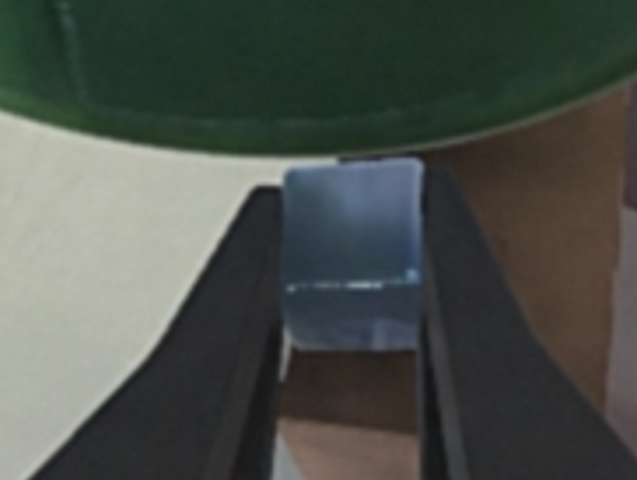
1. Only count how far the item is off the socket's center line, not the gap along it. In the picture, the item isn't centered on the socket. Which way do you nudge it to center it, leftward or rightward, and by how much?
Rightward, 7.9 mm
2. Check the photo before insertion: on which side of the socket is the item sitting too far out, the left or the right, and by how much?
The left, 7.9 mm
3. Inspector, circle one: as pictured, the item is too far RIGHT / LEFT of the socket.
Left
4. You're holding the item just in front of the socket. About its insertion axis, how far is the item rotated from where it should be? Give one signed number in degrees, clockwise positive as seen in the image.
-9°
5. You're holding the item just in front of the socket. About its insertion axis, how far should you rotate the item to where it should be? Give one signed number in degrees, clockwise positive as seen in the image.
+9°
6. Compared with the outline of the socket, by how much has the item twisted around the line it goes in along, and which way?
Anticlockwise, 9°.
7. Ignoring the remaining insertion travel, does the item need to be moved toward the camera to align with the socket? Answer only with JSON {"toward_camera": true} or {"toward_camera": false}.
{"toward_camera": false}
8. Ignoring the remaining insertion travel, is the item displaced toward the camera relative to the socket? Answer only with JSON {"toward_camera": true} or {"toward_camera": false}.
{"toward_camera": true}
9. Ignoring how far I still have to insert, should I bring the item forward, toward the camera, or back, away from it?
I should bring it back.
